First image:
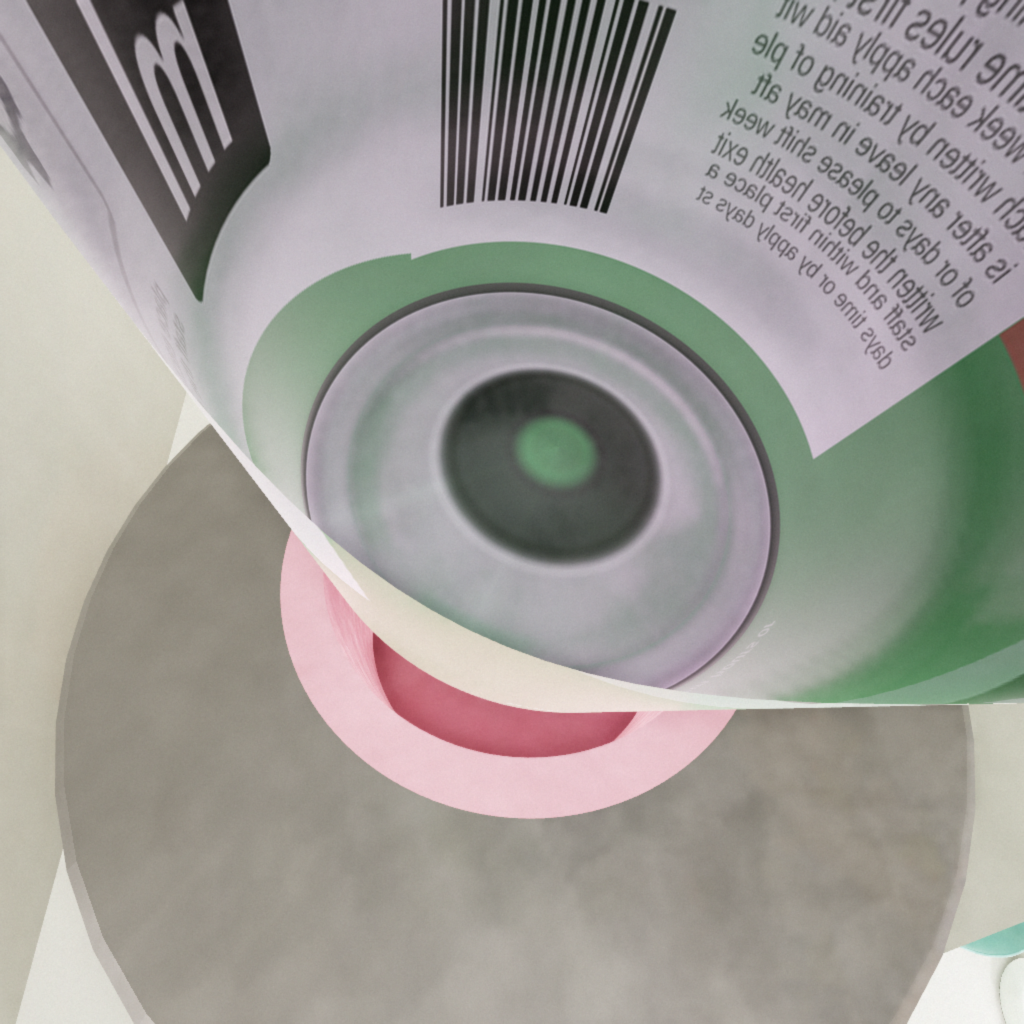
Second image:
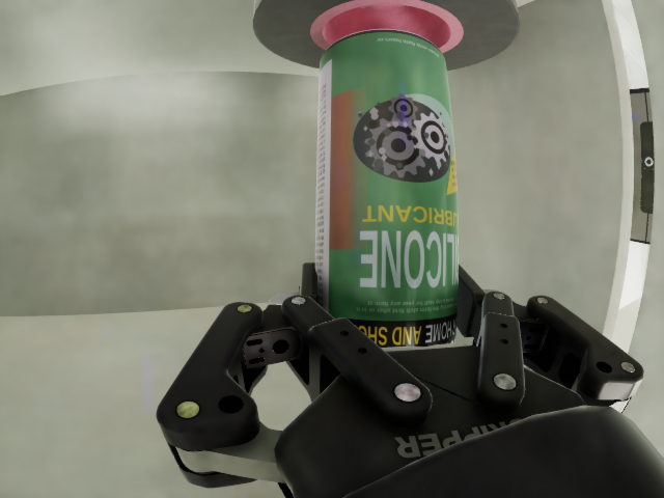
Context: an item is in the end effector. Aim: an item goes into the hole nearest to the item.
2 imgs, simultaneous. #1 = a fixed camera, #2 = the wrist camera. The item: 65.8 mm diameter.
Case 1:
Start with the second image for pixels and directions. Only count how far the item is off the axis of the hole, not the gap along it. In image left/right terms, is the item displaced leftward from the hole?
Yes

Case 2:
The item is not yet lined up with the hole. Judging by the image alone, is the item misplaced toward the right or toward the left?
Toward the left

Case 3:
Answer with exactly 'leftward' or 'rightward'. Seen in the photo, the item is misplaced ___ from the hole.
leftward

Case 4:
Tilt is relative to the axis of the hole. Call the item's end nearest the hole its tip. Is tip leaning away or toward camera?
away

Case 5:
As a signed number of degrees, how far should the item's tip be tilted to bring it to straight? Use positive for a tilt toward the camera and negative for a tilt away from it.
+12°

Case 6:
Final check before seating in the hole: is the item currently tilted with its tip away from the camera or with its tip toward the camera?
It is tilted with its tip 12° away from the camera.

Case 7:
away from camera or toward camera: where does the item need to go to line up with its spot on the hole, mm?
away from camera, 0.7 mm

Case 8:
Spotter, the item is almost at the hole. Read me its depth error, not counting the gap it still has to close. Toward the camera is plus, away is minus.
+0.7 mm

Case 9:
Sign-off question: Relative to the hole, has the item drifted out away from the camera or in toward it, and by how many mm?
In toward the camera, 0.7 mm
